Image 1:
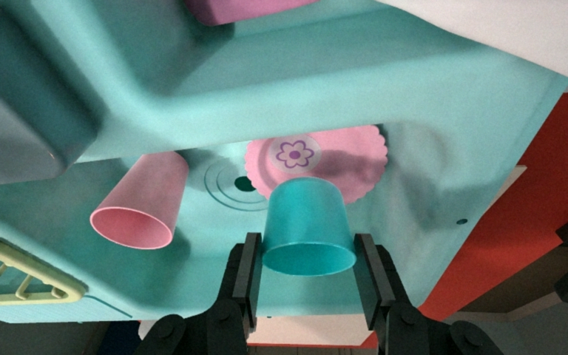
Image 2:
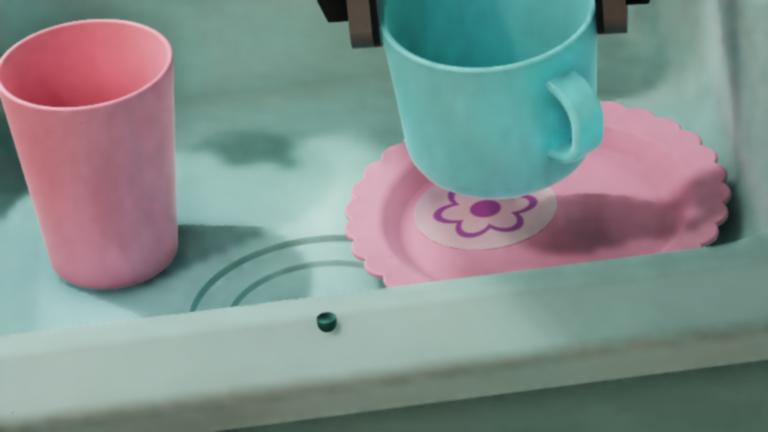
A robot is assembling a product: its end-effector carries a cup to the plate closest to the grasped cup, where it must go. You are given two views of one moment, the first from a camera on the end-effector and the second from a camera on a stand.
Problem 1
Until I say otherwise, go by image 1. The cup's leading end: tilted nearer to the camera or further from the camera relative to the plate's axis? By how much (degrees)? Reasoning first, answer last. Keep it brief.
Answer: If it were straight, the cup would be seen about 49° from end-on
It's seen about 56° from end-on
Its tail end leans 56 - 49 = 7° further from the camera, so its leading end points nearer to the camera
So: Nearer, 7°

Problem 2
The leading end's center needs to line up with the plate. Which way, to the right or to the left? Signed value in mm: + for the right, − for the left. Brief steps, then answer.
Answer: Leading end at [305, 194], plate at [311, 169]
Gap along the axis ≈ 17.8 mm
Pushed straight in, it lands at [304, 173]
Its miss has a component of 7.5 px to the left
Scale that way ≈ 1.53 px/mm
Offset = 7.5 / 1.53 = 4.9 mm
So: +4.9

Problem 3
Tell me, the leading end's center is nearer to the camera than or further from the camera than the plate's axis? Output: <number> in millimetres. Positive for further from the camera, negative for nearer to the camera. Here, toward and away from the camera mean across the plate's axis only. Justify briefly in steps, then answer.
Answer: Image 1: leading end at [305, 194], plate at [311, 169]
Image 2: leading end at [502, 150], plate at [528, 203]
Let g be the gap along the axis, d the offset away from image 1's camera, and s the offset to the right in image 1
s ≈ -4.9 mm
In image 1 it looks 15.0 mm out along the axis: 0.69 g + 0.72 d + 0.02 s = 15.0
In image 2 it looks 12.8 mm out along the axis: 0.84 g - 0.55 d + 0.01 s = 12.8
Solving: g = 17.8 mm, d = 3.9 mm
So: +3.9
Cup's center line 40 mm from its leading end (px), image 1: [307, 258]
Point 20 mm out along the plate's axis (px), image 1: [313, 192]
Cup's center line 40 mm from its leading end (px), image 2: [488, 9]
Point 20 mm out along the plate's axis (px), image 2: [522, 131]
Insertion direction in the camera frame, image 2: [0.10, 0.83, 0.55]
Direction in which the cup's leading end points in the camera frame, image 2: [0.11, 0.76, 0.64]
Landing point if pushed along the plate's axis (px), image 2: [508, 214]
